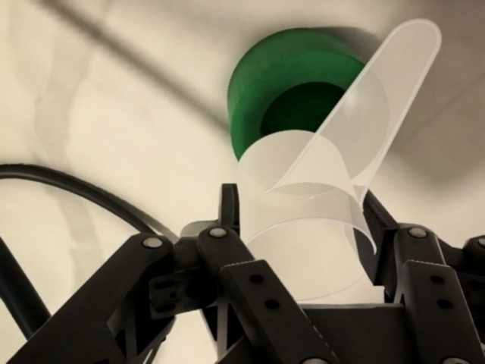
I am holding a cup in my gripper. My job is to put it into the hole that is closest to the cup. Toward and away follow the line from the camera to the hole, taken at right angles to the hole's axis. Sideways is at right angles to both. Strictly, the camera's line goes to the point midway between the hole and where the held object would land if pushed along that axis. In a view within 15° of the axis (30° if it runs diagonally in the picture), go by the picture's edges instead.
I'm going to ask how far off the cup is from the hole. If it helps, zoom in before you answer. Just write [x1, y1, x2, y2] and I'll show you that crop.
[130, 0, 400, 270]
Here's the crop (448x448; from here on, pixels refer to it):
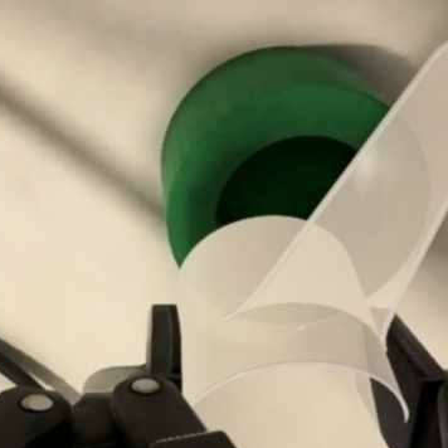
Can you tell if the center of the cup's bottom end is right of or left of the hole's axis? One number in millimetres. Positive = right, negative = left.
-14.7
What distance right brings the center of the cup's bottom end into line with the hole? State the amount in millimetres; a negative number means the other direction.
14.7
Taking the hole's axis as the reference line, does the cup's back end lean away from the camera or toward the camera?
Away
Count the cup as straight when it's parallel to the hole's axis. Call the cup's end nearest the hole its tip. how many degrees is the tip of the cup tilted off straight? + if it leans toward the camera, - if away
+9°
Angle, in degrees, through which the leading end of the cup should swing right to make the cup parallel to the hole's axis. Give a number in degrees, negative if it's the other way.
-6
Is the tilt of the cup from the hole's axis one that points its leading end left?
No
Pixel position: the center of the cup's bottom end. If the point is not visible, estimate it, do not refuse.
[262, 280]
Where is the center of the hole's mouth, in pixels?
[299, 217]
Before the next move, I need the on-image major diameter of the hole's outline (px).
174 px
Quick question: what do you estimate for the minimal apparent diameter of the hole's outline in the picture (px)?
148 px
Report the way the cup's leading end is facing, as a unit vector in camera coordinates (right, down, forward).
[-0.04, -0.70, 0.72]
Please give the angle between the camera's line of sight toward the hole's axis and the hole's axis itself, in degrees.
30 deg
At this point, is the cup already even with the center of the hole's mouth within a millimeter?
No
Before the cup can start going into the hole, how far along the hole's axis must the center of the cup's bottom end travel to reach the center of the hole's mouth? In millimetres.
22.9 mm
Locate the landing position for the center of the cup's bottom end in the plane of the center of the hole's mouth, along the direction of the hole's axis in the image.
[249, 236]
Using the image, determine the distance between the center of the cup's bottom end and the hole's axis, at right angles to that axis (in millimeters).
14.7 mm
